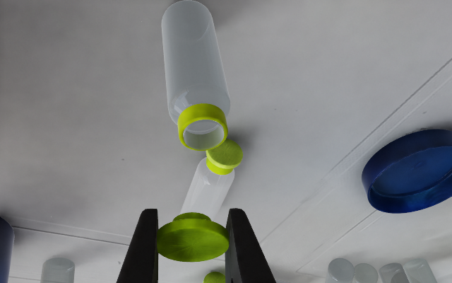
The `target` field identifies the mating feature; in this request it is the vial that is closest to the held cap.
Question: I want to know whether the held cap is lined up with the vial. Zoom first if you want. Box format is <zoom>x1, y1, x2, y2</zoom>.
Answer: <zoom>60, 73, 270, 283</zoom>
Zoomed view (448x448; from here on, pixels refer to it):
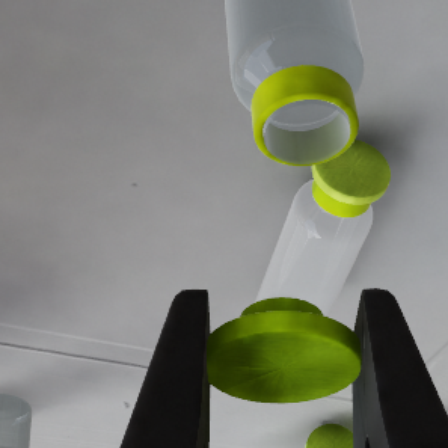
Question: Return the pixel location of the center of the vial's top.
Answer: (307, 132)
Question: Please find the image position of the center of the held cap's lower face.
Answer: (282, 317)
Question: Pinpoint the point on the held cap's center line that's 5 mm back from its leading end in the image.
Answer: (282, 358)
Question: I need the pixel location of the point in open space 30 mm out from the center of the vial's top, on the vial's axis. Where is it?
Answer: (337, 324)
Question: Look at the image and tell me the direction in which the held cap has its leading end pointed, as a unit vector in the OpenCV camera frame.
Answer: [-0.05, -0.78, 0.62]
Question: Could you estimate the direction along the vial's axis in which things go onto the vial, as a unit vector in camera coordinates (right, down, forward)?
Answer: [-0.15, -0.73, 0.67]
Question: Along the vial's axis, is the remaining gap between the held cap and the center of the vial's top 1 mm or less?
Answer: no
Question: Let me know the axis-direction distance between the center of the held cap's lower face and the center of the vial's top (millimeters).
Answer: 28.5
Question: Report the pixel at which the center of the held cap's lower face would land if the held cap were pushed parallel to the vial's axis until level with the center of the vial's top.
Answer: (261, 135)
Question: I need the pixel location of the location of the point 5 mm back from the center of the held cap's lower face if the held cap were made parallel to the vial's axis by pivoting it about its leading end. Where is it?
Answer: (286, 356)
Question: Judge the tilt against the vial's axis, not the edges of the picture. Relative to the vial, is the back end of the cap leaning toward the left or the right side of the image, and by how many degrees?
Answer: Toward the left side, 6 degrees
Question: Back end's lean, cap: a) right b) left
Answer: b
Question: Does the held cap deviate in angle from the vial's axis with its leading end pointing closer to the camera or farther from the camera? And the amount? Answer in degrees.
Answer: 4° closer
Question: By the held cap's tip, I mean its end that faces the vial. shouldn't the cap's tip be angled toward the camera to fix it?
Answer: no
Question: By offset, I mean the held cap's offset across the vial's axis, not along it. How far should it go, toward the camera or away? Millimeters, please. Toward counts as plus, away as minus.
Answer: -0.7 mm
